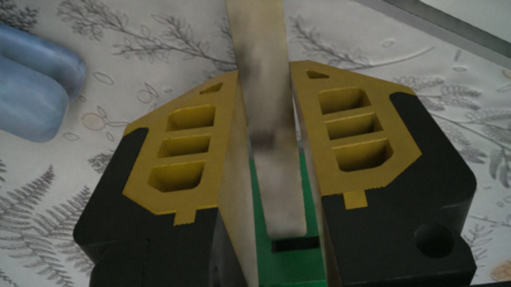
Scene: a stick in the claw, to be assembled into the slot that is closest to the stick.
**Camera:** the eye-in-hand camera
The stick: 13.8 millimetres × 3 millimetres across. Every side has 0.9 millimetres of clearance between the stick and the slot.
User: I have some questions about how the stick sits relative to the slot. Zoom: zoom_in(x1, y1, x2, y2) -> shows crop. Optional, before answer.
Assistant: zoom_in(240, 120, 380, 260)
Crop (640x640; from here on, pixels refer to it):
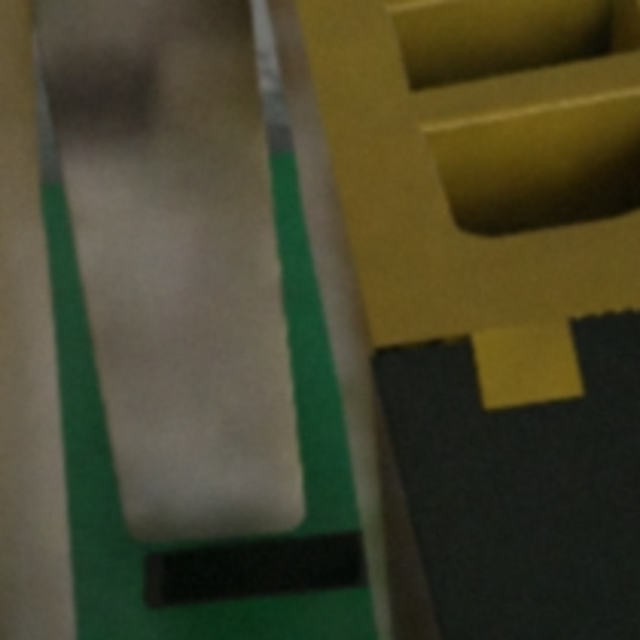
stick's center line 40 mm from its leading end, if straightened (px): (116, 153)
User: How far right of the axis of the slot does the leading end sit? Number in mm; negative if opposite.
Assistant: -2
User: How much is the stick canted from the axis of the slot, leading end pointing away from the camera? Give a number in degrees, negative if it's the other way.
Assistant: 1
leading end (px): (216, 524)
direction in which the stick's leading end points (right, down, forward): [0.13, 0.73, 0.67]
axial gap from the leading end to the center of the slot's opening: 4 mm
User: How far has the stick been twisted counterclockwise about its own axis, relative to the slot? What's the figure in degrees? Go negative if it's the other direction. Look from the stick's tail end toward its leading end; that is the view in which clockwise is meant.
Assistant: 2
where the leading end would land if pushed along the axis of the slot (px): (224, 553)
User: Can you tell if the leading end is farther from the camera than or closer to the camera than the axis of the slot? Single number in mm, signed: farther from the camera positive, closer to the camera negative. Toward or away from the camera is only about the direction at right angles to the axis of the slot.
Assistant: 2
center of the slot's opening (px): (259, 568)
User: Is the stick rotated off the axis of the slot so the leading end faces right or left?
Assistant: left
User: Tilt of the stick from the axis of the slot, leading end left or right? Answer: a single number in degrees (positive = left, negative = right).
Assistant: 4
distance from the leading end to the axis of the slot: 3 mm
